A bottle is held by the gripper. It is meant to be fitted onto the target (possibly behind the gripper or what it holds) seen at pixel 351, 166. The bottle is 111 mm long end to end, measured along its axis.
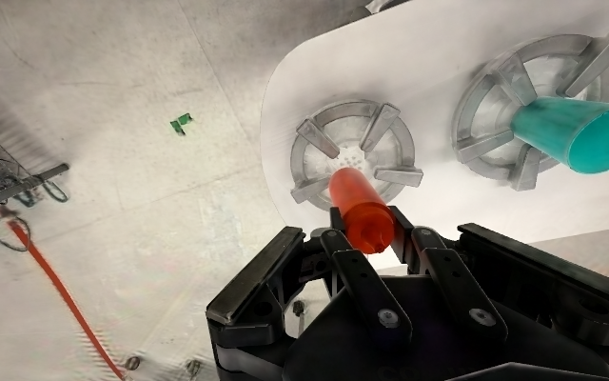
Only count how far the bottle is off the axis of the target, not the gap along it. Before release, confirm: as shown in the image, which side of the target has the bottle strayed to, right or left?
Left

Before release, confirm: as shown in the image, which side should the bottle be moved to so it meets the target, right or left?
Right

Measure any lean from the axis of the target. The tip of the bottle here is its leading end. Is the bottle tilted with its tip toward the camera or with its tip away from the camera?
It's tilted 12° with its tip away from the camera.

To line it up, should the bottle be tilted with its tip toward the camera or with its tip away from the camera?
Tilt it 12° with its tip toward the camera.

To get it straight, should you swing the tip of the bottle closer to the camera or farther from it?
closer

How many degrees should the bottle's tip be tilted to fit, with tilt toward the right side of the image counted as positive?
5°
